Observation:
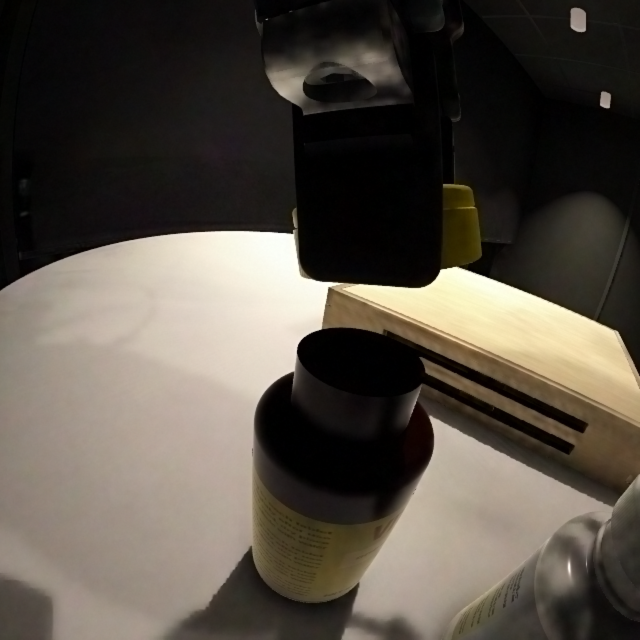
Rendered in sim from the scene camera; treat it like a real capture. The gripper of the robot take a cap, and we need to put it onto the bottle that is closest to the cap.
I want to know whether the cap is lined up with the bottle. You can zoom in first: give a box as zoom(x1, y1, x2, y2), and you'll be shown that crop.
zoom(210, 200, 500, 490)
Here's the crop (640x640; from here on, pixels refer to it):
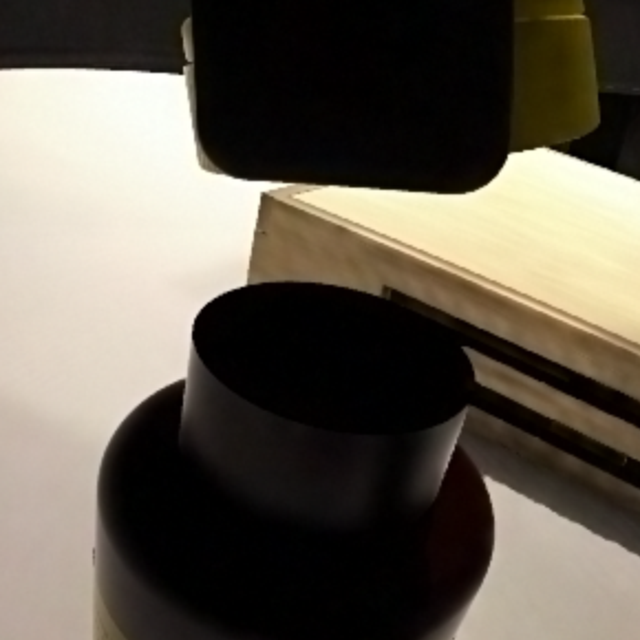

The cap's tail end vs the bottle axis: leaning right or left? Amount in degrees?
Left, 18°

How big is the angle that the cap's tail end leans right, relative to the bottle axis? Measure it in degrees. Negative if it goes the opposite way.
-18
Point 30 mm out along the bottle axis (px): (394, 77)
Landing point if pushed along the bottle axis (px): (351, 345)
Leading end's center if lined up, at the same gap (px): (382, 135)
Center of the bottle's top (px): (336, 346)

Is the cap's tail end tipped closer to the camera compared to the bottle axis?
No
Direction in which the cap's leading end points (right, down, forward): [0.15, 0.95, 0.27]
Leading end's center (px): (398, 136)
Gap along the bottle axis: 2.4 cm
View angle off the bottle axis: 61°
